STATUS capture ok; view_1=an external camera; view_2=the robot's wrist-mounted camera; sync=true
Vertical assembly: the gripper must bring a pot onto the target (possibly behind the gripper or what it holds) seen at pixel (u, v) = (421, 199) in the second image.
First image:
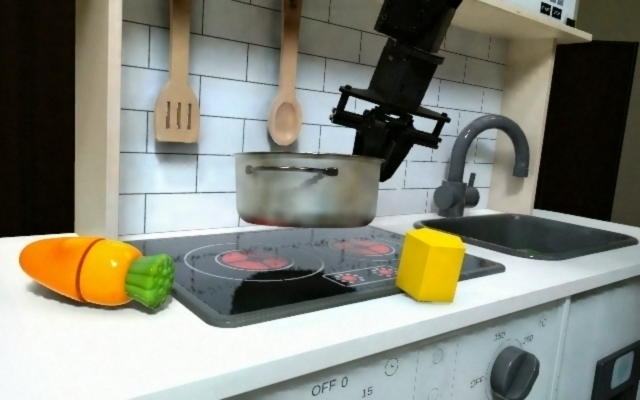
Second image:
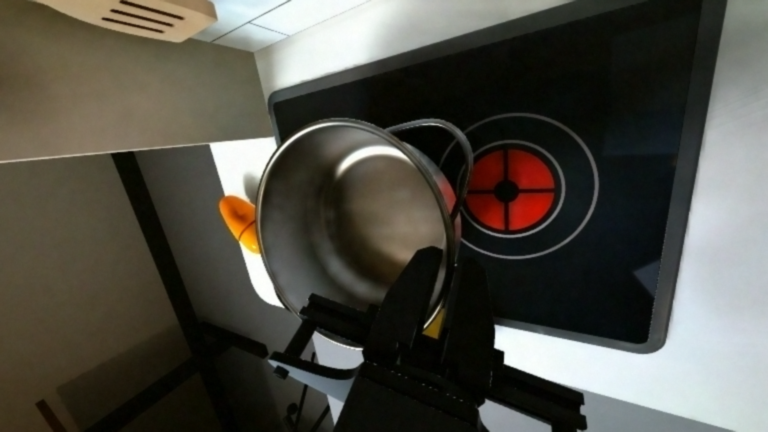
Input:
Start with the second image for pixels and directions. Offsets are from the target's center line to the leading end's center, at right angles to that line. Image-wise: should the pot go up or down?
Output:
Up

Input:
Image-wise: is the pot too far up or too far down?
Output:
Too far down

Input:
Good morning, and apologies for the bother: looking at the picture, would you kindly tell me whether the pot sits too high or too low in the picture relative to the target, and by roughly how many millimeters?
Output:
Too low, by 10.4 mm

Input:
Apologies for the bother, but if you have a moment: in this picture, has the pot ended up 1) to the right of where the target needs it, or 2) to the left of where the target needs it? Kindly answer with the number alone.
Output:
2

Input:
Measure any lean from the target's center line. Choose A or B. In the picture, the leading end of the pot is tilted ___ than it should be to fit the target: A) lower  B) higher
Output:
A

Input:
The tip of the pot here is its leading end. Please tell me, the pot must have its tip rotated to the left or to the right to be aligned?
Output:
To the right.

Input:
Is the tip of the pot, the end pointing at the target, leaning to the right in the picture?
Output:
No
